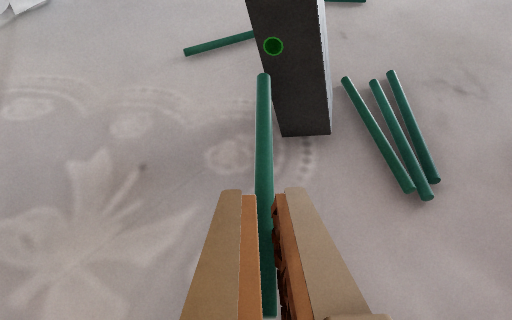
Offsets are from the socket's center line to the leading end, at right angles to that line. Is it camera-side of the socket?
No.

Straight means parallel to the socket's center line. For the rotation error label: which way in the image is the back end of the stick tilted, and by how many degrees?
Right, 10°

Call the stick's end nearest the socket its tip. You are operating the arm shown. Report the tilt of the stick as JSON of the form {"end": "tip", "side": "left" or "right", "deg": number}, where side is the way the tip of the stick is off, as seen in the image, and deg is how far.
{"end": "tip", "side": "left", "deg": 10}

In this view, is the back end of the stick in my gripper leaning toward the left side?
No
